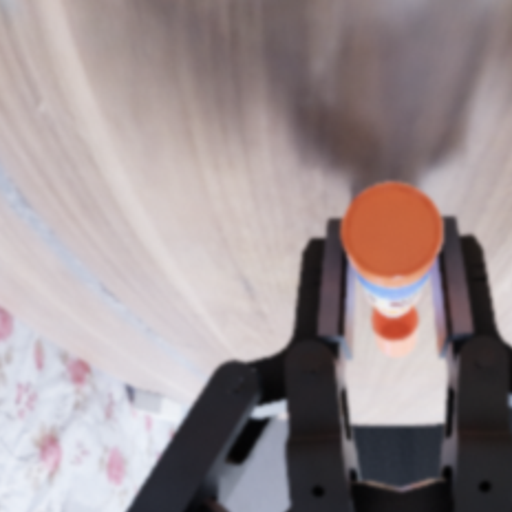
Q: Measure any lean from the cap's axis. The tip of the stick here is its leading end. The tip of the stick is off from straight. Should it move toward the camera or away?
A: toward
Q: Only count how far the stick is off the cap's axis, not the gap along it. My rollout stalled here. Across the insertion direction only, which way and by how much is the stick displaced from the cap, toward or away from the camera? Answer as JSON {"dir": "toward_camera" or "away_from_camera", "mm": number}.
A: {"dir": "away_from_camera", "mm": 4}
